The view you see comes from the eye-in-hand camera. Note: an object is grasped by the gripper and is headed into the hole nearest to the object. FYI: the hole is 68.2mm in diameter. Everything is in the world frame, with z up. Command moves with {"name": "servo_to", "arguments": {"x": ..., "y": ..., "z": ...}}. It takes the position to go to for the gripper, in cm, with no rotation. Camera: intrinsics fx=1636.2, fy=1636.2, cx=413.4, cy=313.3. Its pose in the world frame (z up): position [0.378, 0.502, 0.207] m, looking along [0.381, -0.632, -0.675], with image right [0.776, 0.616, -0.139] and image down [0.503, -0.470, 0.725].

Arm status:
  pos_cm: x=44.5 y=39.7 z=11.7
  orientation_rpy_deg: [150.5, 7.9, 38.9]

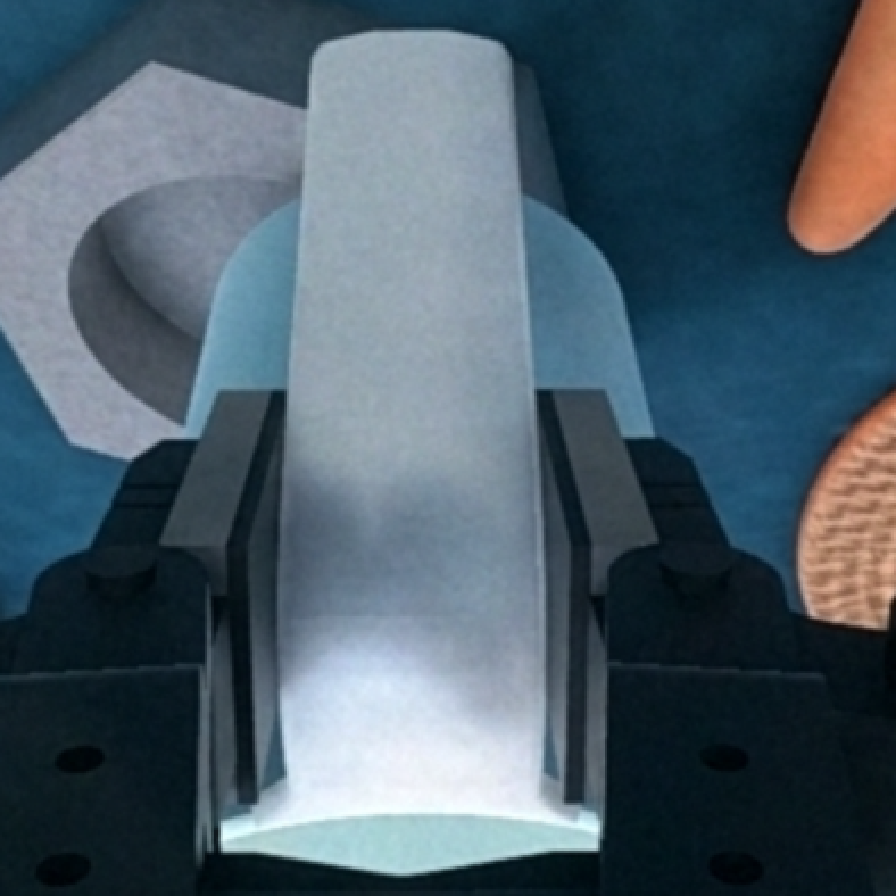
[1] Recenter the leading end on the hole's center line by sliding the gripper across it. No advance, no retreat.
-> {"name": "servo_to", "arguments": {"x": 43.2, "y": 37.1, "z": 11.7}}

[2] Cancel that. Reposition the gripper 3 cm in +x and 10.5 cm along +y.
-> {"name": "servo_to", "arguments": {"x": 47.5, "y": 50.2, "z": 11.7}}
